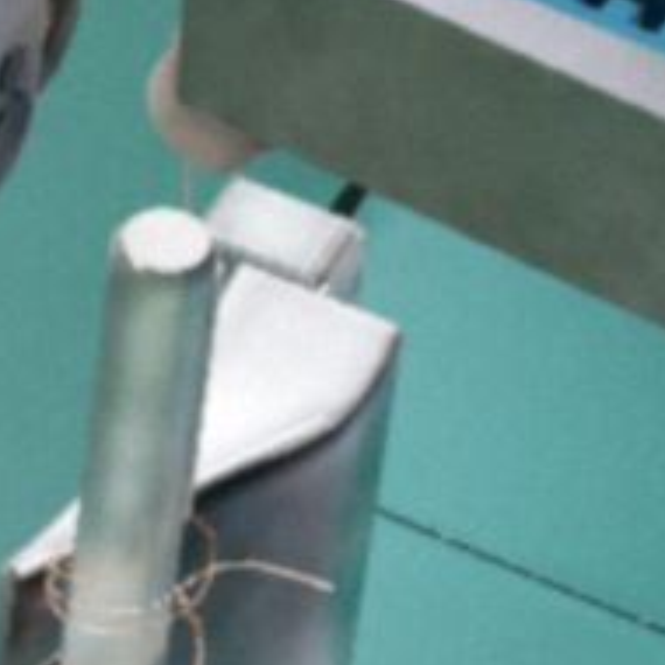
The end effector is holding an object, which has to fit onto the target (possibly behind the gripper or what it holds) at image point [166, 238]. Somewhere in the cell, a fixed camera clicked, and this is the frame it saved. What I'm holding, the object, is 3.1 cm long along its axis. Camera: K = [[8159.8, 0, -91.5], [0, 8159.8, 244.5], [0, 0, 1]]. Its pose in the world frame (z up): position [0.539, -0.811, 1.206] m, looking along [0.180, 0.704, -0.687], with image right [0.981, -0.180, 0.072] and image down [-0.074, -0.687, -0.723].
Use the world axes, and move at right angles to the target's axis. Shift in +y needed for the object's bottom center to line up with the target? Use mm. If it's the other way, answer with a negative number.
1
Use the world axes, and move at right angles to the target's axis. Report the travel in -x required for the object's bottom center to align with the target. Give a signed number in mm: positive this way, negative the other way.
1
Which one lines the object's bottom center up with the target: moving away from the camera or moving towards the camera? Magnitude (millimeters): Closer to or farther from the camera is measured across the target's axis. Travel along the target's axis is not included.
Away, 1 mm
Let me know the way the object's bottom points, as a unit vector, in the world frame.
[-0.33, 0.31, -0.89]
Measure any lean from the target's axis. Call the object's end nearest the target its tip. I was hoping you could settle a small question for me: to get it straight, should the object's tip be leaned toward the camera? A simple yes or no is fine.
Yes
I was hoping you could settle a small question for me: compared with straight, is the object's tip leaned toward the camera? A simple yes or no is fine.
No
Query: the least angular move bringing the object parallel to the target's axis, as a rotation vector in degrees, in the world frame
[-19, -20, 0]
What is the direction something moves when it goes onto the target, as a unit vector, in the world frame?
[0.00, 0.00, -1.00]
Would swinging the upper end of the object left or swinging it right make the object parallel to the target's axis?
Left
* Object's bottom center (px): [207, 112]
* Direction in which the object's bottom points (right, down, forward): [-0.44, 0.45, 0.77]
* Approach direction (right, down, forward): [-0.07, 0.72, 0.69]
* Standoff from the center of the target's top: 13 mm
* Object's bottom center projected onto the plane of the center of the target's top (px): [189, 249]
